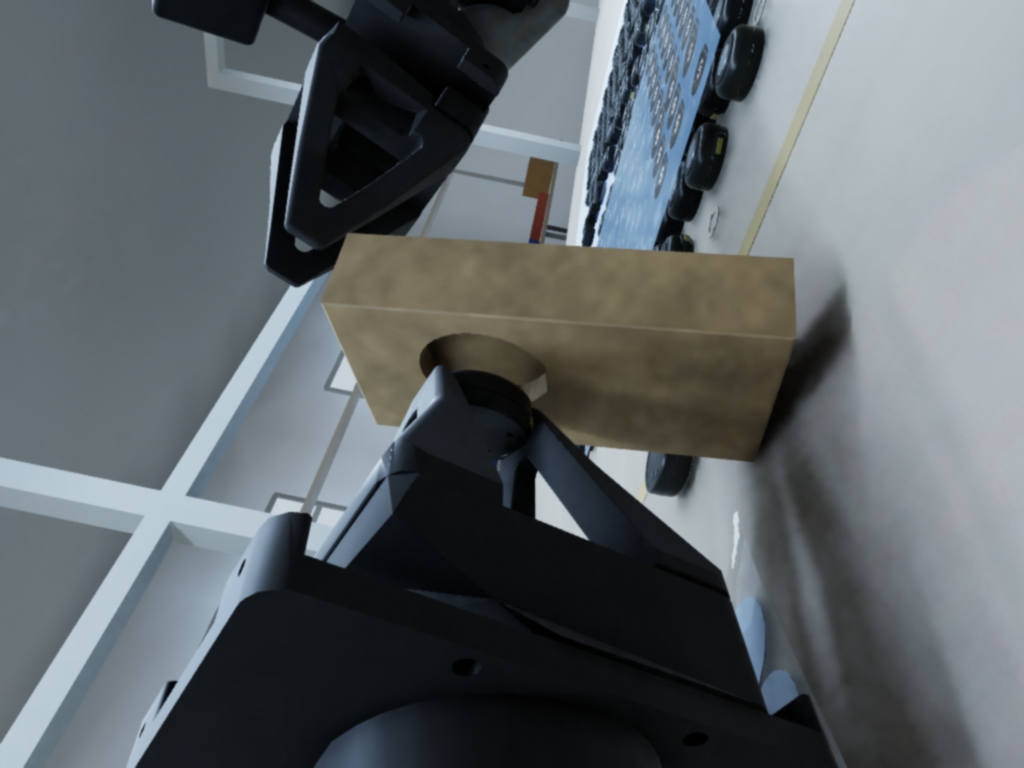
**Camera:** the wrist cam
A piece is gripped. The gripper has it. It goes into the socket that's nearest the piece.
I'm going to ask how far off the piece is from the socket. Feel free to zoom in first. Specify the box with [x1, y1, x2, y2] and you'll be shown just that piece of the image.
[390, 270, 660, 540]
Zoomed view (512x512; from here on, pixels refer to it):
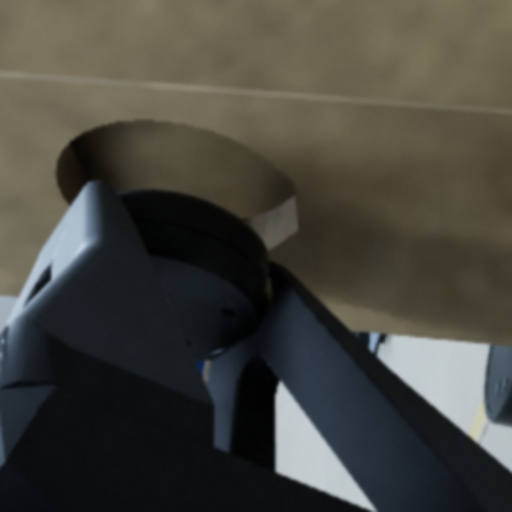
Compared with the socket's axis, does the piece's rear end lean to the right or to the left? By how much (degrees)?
0 degrees
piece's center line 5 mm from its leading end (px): [166, 262]
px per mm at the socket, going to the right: 7.0
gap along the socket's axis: 6 mm
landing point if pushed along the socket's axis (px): [181, 195]
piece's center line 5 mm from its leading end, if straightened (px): [166, 262]
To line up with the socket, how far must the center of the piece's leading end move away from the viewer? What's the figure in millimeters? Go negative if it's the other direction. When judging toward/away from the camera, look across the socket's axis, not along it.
0
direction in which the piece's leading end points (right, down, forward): [0.16, -0.83, 0.54]
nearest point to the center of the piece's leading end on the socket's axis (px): [170, 232]
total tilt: 0 degrees
